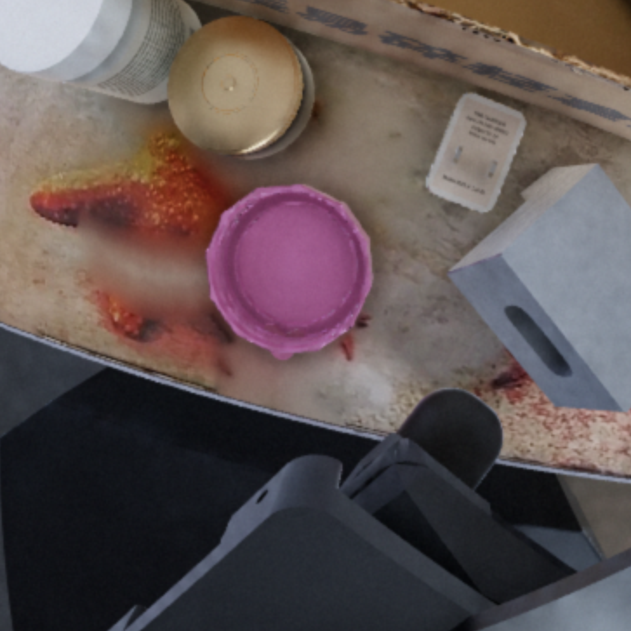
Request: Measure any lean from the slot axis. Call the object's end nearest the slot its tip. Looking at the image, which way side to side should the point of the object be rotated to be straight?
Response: Right
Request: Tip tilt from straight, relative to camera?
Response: 6° toward the camera.
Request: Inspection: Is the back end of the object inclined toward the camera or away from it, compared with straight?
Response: The back end is inclined 6° away from the camera.
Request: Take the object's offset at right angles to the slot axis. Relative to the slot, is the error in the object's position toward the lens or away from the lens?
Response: Toward the lens
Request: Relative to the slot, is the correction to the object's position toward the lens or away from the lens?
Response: Away from the lens
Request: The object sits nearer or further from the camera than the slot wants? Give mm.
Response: Nearer, 7.0 mm.
